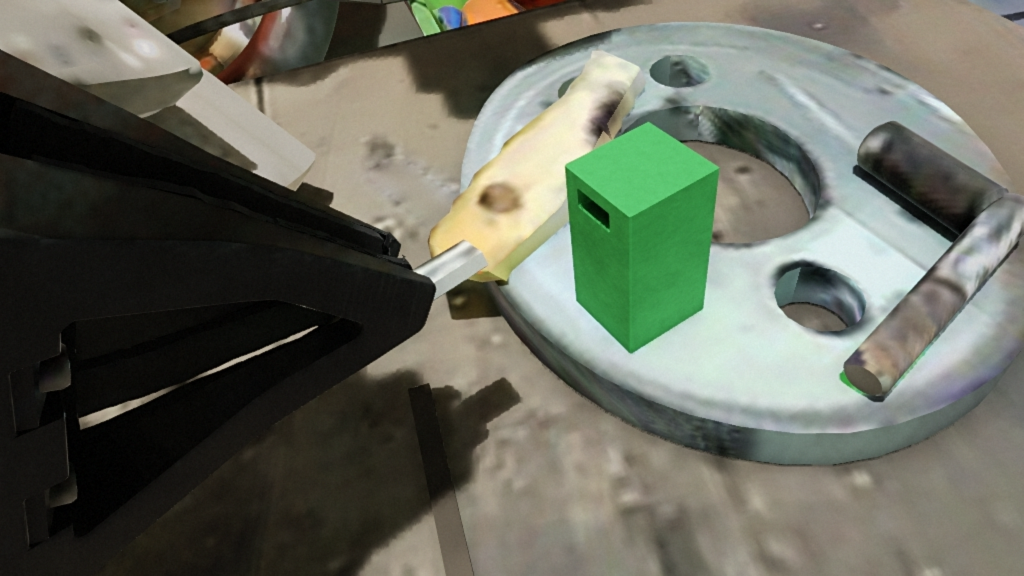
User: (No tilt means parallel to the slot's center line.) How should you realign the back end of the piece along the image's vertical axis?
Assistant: Tilt it up
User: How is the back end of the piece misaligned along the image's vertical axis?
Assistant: Tilted down
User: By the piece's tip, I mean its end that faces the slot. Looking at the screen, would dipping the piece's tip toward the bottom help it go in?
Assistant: Yes
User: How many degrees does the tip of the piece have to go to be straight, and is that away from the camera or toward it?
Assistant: 4°, away from the camera
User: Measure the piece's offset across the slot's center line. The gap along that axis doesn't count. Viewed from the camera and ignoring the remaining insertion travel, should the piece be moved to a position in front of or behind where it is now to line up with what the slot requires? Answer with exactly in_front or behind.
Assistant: behind
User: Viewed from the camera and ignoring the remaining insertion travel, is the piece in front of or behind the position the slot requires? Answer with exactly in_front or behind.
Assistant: in_front
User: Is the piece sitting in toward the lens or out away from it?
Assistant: in
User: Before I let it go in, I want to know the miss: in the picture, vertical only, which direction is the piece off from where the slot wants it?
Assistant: Up
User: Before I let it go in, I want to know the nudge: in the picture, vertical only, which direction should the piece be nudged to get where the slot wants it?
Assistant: Down
